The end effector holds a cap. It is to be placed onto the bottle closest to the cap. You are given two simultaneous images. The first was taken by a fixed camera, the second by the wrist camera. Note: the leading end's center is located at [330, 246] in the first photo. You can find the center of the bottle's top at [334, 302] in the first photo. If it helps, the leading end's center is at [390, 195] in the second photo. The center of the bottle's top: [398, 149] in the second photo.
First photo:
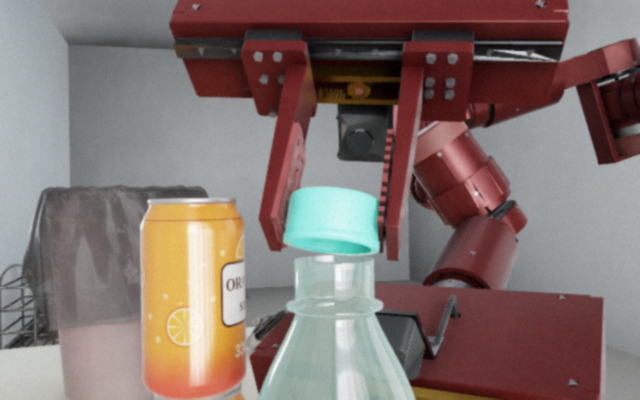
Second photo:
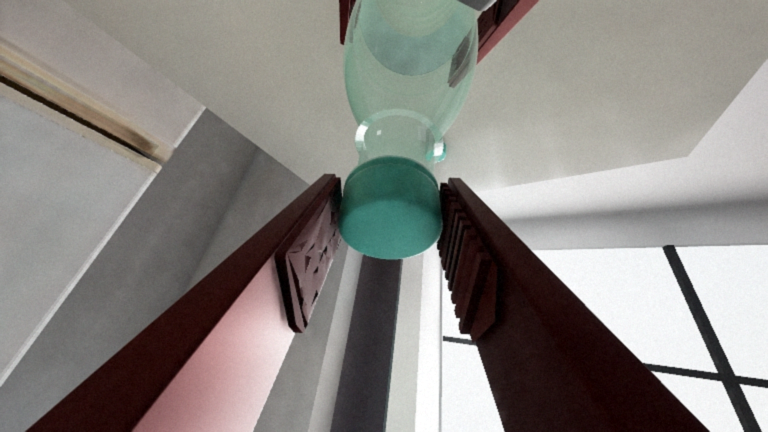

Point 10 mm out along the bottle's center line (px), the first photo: [334, 273]
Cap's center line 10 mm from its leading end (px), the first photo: [333, 218]
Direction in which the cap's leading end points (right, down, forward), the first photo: [-0.10, 0.96, -0.24]
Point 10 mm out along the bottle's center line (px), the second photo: [395, 170]
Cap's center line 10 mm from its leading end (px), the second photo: [390, 216]
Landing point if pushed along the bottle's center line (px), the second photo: [396, 153]
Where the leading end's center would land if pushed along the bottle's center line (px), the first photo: [331, 303]

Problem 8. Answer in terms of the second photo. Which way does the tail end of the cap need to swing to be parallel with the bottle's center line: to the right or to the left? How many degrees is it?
Left, 3 degrees

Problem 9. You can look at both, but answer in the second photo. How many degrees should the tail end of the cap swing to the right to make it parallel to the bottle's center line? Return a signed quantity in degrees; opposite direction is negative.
-3

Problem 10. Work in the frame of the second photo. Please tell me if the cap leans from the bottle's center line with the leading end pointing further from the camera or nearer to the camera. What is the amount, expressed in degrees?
Further, 15 degrees

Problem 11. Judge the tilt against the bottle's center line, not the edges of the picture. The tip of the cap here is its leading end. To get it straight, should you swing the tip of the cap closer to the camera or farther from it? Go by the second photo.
closer

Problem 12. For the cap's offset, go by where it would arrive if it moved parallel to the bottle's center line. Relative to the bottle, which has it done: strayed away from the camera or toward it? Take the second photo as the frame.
away

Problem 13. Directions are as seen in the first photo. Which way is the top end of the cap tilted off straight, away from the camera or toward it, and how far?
Away from the camera, 14 degrees
